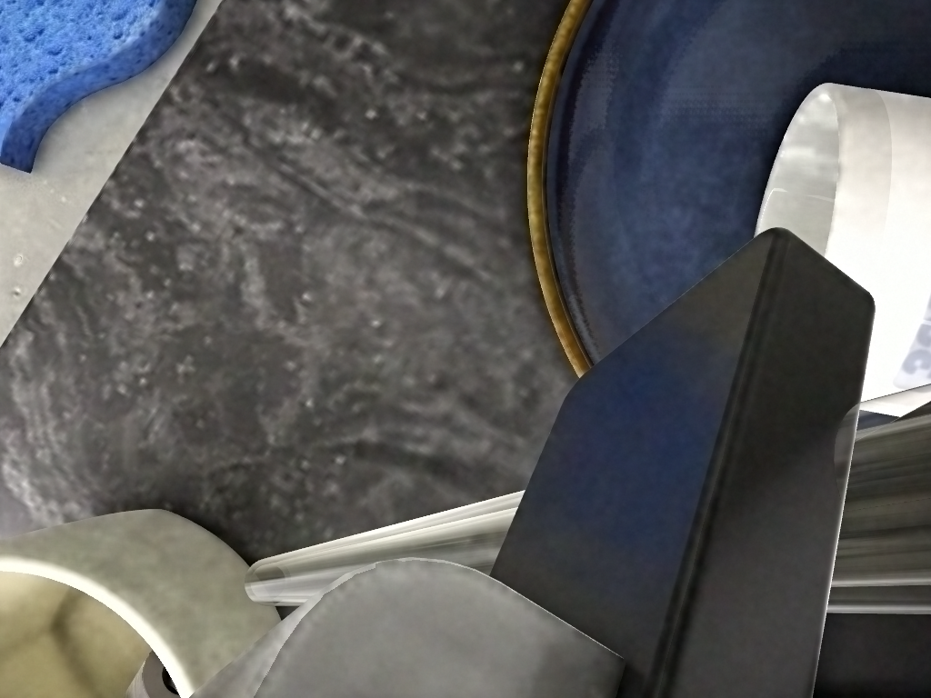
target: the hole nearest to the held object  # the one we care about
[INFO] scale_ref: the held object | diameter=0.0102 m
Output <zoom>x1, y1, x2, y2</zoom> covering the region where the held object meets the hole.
<zoom>140, 378, 460, 698</zoom>
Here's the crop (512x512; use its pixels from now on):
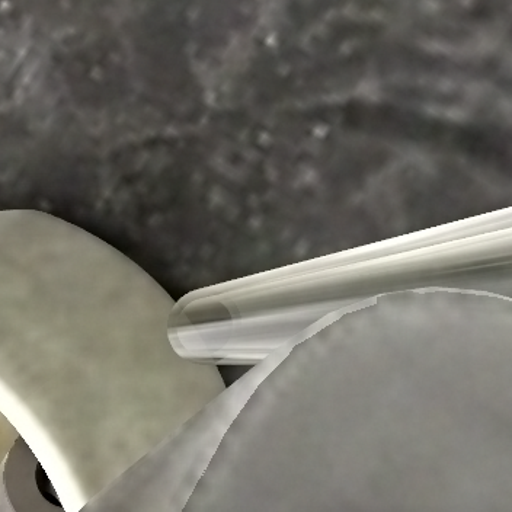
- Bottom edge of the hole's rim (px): x=64, y=507
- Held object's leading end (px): x=204, y=326
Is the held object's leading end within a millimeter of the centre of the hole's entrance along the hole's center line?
No
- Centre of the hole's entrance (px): x=69, y=473
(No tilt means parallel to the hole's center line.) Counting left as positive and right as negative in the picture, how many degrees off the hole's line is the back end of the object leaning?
3°
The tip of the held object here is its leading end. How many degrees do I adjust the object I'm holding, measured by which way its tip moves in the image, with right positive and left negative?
-3°
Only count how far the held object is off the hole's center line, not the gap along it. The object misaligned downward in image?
No
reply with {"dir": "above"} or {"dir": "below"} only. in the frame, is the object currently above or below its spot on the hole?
{"dir": "above"}
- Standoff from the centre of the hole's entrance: 70 mm
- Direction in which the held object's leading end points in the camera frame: [-0.33, 0.23, 0.92]
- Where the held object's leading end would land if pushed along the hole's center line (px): x=98, y=462
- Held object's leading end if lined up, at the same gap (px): x=170, y=338
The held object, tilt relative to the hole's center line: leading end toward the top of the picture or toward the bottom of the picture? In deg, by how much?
Up, 18°
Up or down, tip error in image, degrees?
Up 18°
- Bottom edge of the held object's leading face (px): x=198, y=364
